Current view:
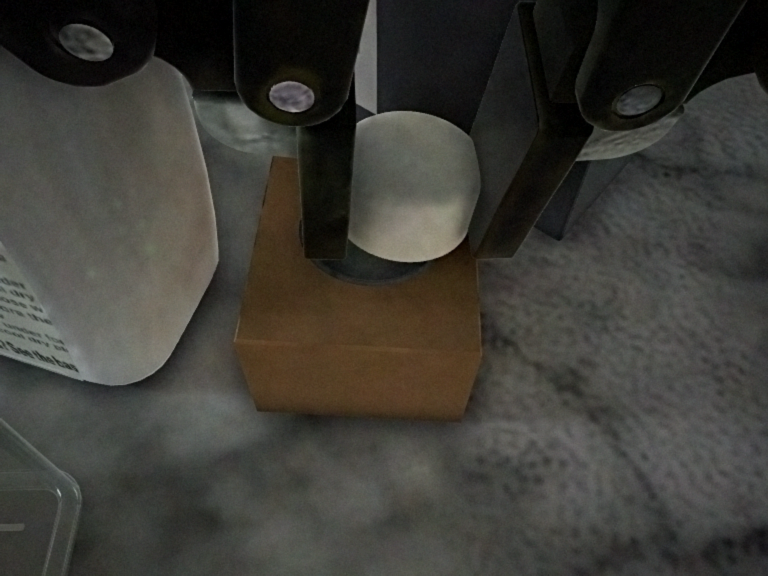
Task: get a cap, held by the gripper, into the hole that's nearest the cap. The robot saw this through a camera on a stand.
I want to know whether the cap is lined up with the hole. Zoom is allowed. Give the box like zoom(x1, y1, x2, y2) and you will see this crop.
zoom(200, 30, 520, 350)
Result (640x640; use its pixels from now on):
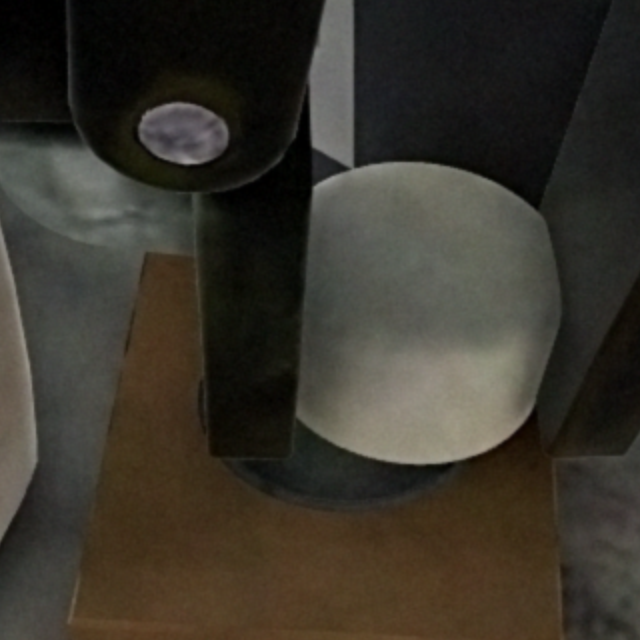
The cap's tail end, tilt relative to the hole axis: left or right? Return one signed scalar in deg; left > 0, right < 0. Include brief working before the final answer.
Lower end at (404, 362)
10 mm back along its center line: (419, 282)
If it were straight, that would be at (409, 283)
The difference has a component of 9.9 px right
At about 11.87 px/mm, that's 9.9 / 11.87 = 0.8 mm
Its tail end leans asin(0.8 / 10) = 5° that way, so its lower end points left
Final answer: -5
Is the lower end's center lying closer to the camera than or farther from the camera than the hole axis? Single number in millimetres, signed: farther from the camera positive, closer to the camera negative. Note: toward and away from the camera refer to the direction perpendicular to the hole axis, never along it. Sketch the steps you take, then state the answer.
Lower end at (404, 362), hole at (345, 397)
Gap along the axis ≈ 6.6 mm
Pushed straight in, it lands at (400, 407)
Its miss has a component of 8.2 px closer to the camera
Scale that way ≈ 8.13 px/mm
Offset = 8.2 / 8.13 = 1.0 mm
Final answer: -1.0
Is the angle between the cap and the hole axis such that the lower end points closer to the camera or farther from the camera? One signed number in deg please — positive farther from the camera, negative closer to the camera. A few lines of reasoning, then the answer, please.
Lower end at (404, 362)
10 mm back along its center line: (419, 282)
If it were straight, that would be at (409, 283)
The difference has a component of 1.4 px farther from the camera
At about 8.55 px/mm, that's 1.4 / 8.55 = 0.2 mm
Its tail end leans asin(0.2 / 10) = 1° that way, so its lower end points closer to the camera
Final answer: -1
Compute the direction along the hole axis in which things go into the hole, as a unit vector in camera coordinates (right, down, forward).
[-0.03, 0.56, 0.83]
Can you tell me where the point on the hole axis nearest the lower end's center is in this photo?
(346, 351)
